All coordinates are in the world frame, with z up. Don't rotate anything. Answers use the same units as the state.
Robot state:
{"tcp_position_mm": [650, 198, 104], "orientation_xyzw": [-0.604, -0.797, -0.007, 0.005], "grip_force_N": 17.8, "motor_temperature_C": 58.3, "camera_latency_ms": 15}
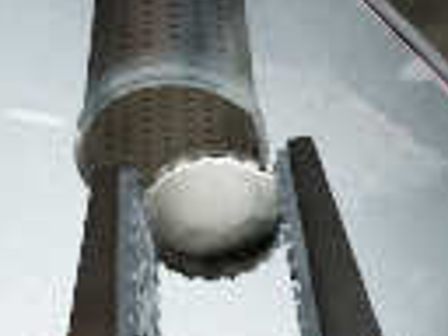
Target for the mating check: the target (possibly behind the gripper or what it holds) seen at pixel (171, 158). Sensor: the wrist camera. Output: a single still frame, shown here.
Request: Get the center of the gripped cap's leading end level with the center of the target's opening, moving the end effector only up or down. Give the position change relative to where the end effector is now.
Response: [0, 0, -11]
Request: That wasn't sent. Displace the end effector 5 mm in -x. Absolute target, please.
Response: [645, 198, 104]
